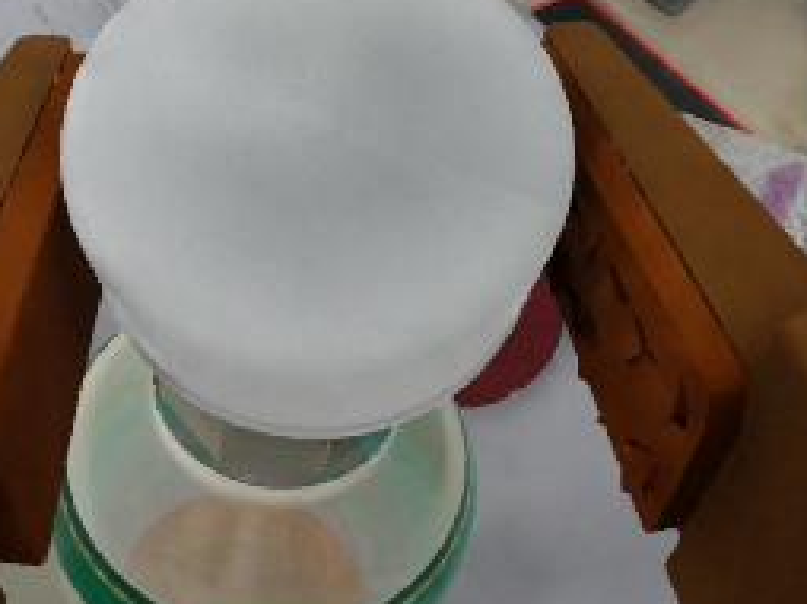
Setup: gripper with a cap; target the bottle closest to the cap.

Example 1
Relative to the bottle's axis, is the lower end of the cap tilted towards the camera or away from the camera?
away
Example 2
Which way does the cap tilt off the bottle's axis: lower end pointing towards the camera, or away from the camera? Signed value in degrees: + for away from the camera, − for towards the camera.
12
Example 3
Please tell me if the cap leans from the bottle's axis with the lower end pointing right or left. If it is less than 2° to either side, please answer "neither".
right
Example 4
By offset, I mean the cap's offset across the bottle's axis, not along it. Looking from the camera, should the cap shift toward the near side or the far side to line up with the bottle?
Far side
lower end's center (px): (316,228)
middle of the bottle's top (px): (284,337)
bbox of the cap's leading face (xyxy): [101, 51, 531, 439]
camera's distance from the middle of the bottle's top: 8.7 cm
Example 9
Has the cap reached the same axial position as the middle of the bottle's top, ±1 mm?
no
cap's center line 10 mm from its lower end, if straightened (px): (333,139)
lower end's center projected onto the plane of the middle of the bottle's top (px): (287,377)
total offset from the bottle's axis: 4.4 mm
